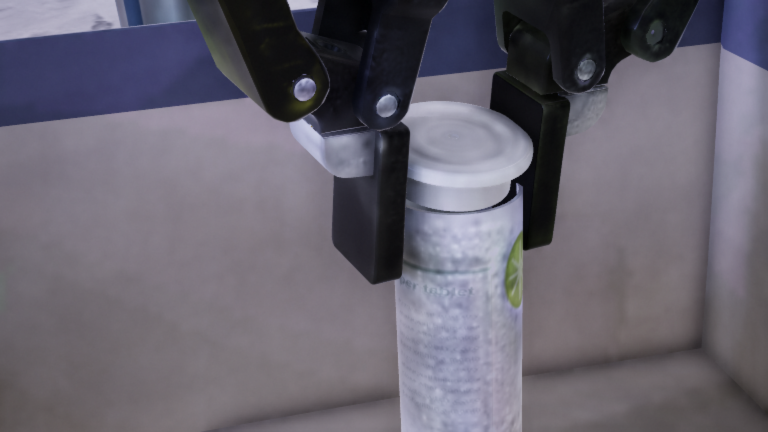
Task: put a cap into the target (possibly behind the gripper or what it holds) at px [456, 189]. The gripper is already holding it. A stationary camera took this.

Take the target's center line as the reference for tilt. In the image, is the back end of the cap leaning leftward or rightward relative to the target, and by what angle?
Rightward, 7°
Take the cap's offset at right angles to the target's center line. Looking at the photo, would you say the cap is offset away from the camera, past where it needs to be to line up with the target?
No
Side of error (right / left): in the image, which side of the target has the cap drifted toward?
Left
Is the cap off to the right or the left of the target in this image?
The left
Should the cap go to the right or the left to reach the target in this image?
The right
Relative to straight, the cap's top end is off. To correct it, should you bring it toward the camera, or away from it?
away
